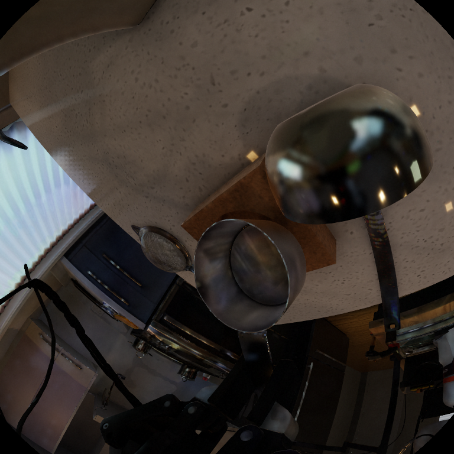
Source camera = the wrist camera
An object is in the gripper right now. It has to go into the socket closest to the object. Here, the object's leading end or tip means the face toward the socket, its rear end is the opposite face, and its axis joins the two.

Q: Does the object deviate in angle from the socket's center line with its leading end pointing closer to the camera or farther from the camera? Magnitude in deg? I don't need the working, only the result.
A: farther, 27 degrees
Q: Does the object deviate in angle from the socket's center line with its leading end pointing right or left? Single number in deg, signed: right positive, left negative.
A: +26
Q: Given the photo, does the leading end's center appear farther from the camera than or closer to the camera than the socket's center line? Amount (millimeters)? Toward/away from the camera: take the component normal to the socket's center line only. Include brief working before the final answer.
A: Leading end at [264, 265], socket at [250, 244]
Gap along the axis ≈ 21.5 mm
Pushed straight in, it lands at [272, 239]
Its miss has a component of 12.6 px closer to the camera
Scale that way ≈ 1.03 px/mm
Offset = 12.6 / 1.03 = 12.2 mm
=> closer, 12.2 mm
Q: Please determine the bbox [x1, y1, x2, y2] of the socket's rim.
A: [212, 210, 292, 270]
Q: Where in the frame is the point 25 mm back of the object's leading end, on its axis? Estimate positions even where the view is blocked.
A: [236, 278]
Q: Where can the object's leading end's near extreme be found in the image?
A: [288, 229]
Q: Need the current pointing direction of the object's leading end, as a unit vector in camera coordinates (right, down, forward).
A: [0.65, -0.09, 0.75]
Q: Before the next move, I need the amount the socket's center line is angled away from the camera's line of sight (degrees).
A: 50 degrees
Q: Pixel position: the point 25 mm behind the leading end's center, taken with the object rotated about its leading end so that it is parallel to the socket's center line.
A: [250, 303]
